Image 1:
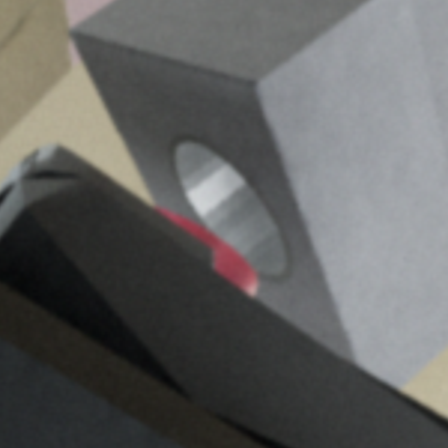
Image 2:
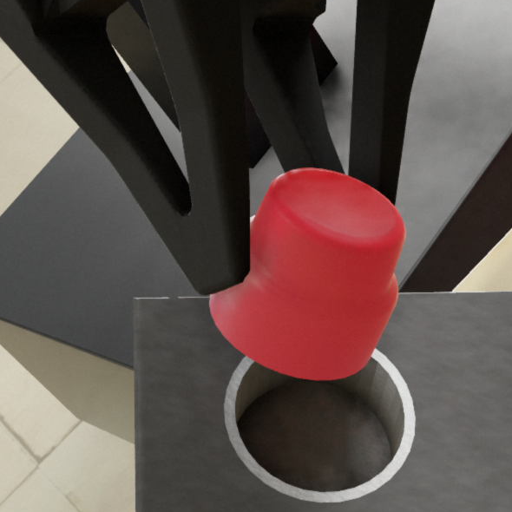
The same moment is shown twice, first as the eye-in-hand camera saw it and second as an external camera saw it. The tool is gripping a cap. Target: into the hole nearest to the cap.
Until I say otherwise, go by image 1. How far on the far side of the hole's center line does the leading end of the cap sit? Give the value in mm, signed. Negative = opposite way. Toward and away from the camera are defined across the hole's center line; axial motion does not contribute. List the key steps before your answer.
Image 1: leading end at (179, 249), hole at (228, 210)
Image 2: leading end at (290, 324), hole at (320, 411)
Let g be the gap along the axis, d the offset away from image 1's camera, and s the offset downward in image 1
s ≈ 0.2 mm
In image 1 it looks 12.3 mm out along the axis: 0.94 g + 0.35 d = 12.3
In image 2 it looks -9.3 mm across the axis (right is positive): 0.78 d + 0.62 s = -9.3
Solving: g = 17.6 mm, d = -12.1 mm
=> -12.1

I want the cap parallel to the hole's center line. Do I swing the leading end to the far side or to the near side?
Near side
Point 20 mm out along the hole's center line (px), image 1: (158, 265)
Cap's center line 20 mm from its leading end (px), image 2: (324, 244)
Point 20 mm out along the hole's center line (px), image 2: (331, 359)
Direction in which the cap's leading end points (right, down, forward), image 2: [-0.32, 0.77, 0.55]
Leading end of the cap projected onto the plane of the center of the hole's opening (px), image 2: (283, 371)
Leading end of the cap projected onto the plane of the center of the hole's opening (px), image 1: (245, 198)

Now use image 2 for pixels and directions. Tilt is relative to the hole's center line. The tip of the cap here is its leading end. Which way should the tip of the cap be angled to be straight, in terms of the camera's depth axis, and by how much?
Away from the camera, 19°

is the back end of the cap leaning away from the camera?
yes
